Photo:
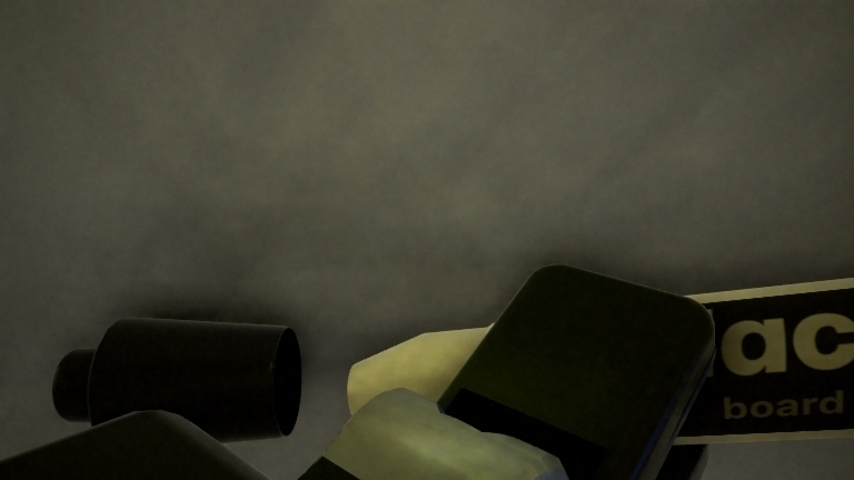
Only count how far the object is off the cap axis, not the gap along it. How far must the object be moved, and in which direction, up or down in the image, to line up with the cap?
2 mm up

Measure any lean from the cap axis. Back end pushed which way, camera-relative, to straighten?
Away from the camera.

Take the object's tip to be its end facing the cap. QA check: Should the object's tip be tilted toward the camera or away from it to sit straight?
The tip should be tilted 11° toward the camera.

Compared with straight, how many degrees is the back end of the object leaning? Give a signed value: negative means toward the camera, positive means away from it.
-11°

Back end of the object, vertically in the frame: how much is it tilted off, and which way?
3°, up

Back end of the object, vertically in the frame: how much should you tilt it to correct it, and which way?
3°, down
